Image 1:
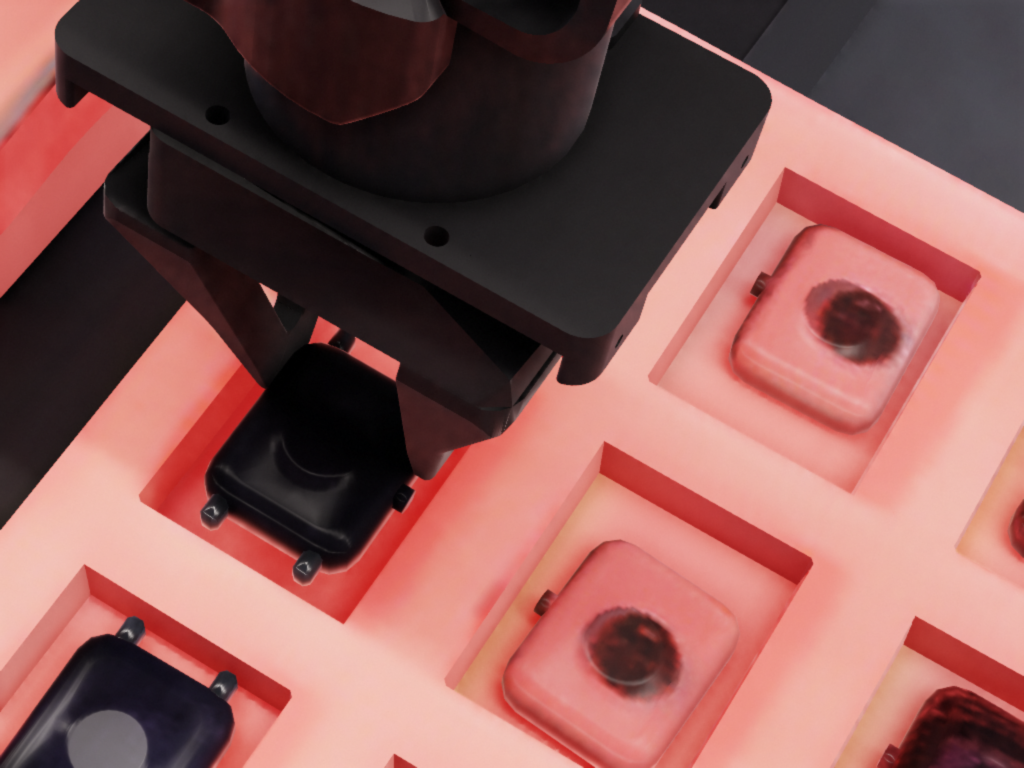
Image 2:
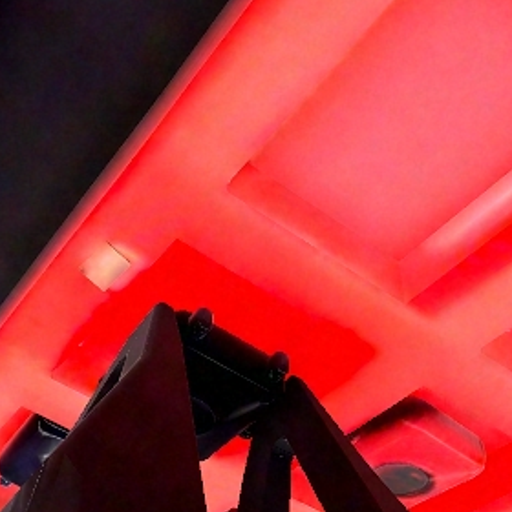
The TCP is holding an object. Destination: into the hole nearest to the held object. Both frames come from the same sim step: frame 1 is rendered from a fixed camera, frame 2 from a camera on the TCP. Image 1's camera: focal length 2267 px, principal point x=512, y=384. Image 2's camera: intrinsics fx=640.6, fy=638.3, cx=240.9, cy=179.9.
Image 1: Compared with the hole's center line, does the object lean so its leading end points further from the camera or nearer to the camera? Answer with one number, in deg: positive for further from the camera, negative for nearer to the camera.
-1.3
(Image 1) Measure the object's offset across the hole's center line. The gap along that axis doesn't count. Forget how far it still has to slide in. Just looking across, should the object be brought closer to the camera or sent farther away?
farther away
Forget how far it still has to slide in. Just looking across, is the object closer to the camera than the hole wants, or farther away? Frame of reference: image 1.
closer
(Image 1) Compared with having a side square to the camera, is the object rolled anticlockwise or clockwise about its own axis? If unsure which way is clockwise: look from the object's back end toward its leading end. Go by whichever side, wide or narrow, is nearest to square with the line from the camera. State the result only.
clockwise
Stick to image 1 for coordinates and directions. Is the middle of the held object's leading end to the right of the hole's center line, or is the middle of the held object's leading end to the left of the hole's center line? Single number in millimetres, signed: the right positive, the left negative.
-1
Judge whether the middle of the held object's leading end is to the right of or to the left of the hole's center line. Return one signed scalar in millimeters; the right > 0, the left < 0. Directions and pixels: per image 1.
-1
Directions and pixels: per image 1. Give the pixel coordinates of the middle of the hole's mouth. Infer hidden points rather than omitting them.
x=327, y=442
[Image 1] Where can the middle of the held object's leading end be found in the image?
x=324, y=464
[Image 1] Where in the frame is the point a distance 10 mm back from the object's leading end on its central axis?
x=325, y=441
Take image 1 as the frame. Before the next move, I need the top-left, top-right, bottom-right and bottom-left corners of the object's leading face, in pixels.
x=309, y=345, x=453, y=429, x=340, y=589, x=191, y=499
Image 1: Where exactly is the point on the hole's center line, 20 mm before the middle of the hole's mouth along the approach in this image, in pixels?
x=328, y=397
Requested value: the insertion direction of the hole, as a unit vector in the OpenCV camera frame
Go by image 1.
[-0.08, 0.46, 0.89]
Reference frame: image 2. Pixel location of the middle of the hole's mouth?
x=192, y=360
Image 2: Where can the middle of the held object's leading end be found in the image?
x=188, y=378
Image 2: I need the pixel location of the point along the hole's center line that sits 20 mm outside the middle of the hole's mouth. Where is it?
x=177, y=434
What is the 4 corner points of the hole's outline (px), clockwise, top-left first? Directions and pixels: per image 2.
x=178, y=235, x=353, y=342, x=202, y=455, x=47, y=376
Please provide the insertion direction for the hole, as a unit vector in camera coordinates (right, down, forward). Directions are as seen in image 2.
[0.10, -0.56, 0.82]
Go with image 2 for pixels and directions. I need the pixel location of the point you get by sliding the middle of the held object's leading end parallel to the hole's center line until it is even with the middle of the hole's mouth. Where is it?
x=189, y=374
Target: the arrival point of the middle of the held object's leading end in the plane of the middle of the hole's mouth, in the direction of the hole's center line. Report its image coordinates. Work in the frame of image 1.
x=324, y=466
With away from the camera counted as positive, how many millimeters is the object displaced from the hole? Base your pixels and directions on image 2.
5 mm
